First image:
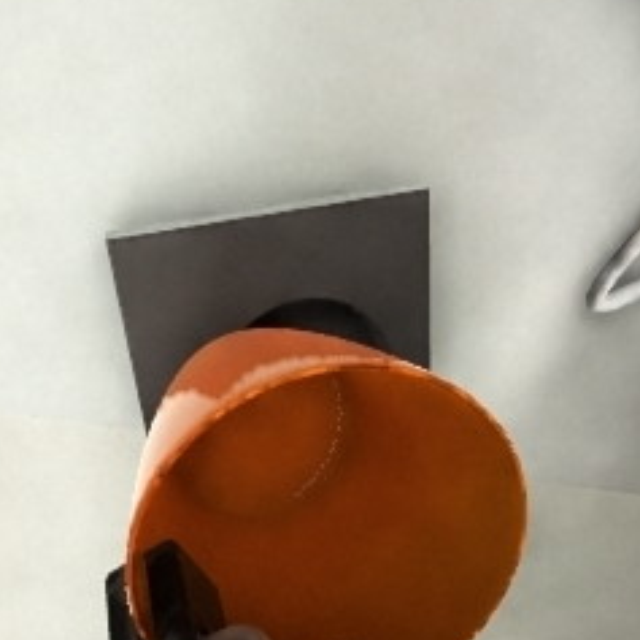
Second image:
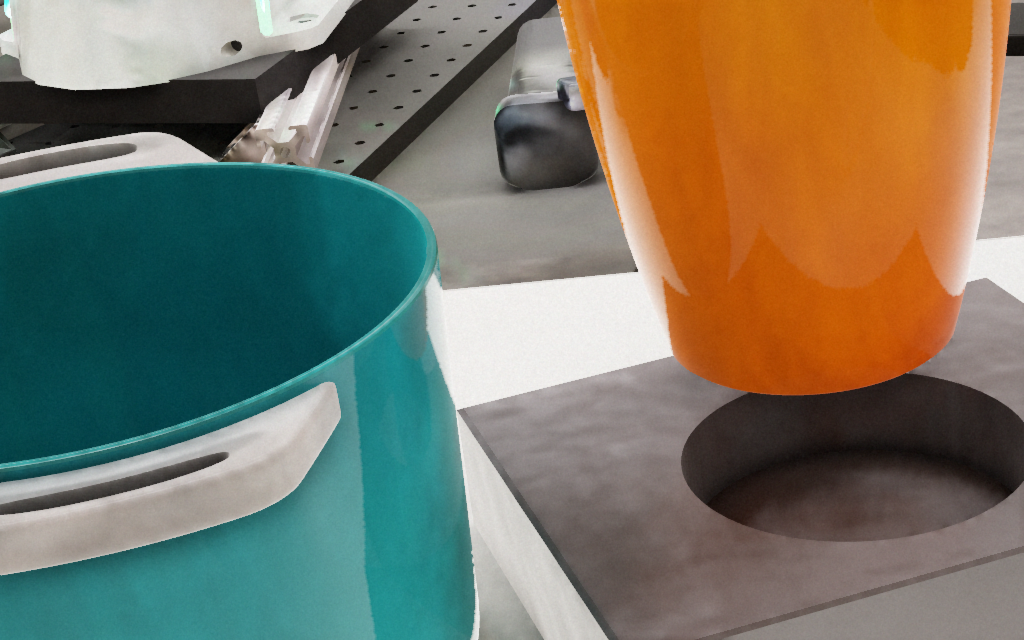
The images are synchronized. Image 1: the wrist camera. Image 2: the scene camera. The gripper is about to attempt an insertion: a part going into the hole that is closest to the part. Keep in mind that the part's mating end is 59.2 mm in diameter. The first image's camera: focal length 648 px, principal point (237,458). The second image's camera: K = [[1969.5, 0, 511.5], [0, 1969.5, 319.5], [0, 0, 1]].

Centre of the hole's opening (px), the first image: (308,394)
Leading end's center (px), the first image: (252,415)
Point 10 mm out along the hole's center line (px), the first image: (317,405)
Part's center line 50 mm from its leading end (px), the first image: (296,493)
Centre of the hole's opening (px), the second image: (854,449)
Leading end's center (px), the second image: (810,332)
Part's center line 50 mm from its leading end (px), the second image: (789,68)
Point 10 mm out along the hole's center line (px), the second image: (851,399)
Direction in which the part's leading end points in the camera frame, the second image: [0.13, 0.90, 0.42]
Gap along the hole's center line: 13.6 mm
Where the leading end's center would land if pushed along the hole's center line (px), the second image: (815,398)
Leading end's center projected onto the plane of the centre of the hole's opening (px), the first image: (243,400)

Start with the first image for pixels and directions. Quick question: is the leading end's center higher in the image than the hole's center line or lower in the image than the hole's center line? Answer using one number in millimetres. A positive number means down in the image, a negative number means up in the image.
0.6

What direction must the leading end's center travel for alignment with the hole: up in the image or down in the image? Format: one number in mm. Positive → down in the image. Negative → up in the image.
-0.6

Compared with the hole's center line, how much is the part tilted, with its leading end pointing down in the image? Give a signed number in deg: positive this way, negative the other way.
-0.7
